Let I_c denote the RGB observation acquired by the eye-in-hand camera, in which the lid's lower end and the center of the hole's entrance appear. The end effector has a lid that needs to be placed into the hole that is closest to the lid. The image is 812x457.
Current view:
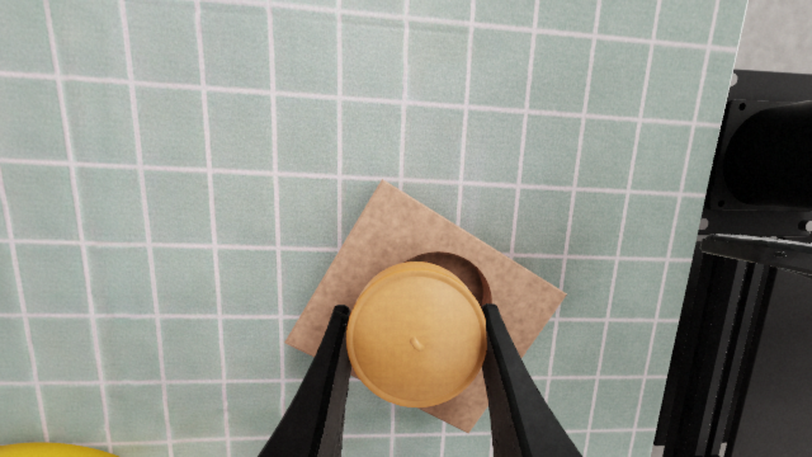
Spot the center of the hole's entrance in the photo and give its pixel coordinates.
(436, 307)
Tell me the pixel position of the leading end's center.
(415, 323)
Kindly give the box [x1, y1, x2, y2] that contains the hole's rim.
[378, 251, 492, 359]
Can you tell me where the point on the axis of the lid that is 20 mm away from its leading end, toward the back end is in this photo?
(417, 342)
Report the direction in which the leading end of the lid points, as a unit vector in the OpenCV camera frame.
[0.00, -0.06, 1.00]
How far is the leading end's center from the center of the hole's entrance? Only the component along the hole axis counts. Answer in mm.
14.6 mm
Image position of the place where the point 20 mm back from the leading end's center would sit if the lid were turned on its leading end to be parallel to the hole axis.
(420, 346)
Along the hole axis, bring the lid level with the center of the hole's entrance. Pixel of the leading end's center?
(412, 309)
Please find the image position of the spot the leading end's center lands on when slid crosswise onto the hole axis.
(441, 320)
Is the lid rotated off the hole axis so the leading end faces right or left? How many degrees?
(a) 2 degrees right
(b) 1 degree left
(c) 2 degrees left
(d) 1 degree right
a
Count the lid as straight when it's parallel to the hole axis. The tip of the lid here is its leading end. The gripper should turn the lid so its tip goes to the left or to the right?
So the tip goes to the left.
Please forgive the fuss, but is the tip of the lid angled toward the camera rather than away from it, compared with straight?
No
